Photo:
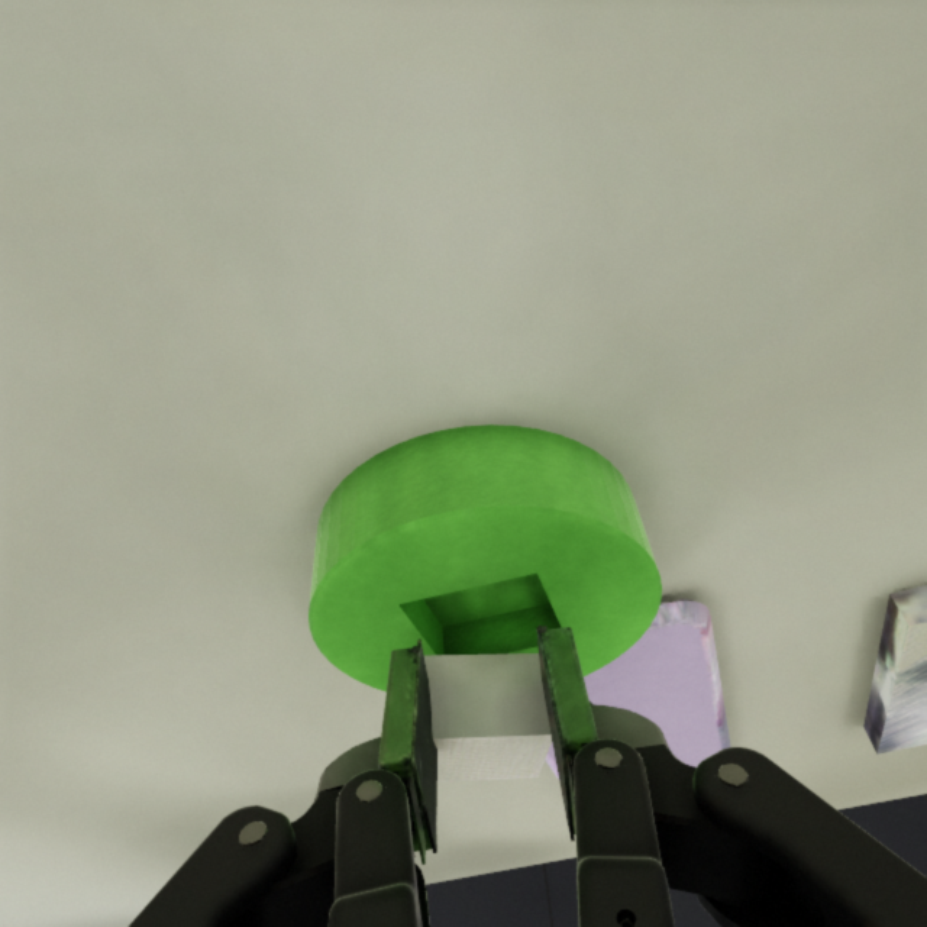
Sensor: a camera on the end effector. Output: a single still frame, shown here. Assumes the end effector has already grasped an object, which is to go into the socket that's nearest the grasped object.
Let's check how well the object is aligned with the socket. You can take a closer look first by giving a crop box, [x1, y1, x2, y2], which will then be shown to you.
[340, 520, 650, 830]
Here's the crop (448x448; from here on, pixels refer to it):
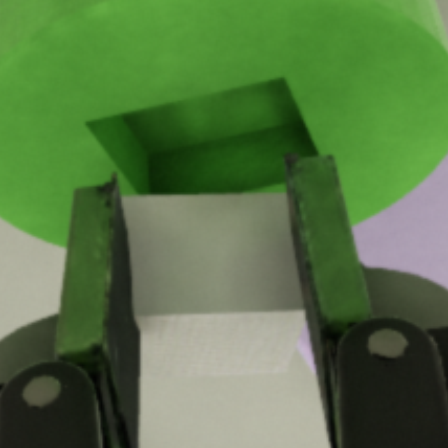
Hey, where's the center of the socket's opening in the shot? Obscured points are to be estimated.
(212, 149)
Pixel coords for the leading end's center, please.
(198, 231)
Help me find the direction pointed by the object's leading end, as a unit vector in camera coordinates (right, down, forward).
[-0.07, -0.72, 0.68]
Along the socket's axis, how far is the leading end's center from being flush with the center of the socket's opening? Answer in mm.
8 mm
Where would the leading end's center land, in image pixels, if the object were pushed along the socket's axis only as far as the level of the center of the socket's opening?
(194, 191)
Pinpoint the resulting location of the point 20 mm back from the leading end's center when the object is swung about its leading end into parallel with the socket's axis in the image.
(209, 343)
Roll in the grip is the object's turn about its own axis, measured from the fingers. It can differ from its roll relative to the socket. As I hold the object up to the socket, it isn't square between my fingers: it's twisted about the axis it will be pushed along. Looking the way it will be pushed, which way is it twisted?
Clockwise
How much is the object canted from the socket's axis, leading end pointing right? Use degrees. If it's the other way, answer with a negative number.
0.1
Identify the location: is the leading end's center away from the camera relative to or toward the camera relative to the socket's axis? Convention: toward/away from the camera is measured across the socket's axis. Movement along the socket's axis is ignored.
away
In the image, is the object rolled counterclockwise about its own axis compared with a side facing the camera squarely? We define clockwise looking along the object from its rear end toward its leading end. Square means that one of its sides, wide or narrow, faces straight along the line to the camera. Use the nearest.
no
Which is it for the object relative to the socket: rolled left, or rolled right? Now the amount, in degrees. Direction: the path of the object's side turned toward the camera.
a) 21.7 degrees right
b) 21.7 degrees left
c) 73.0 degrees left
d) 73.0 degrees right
a
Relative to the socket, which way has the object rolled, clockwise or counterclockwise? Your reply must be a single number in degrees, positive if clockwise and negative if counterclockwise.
21.7
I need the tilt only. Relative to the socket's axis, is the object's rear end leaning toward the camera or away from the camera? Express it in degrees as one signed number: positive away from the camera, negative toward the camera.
1.3
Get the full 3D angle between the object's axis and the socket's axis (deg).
1.4 degrees
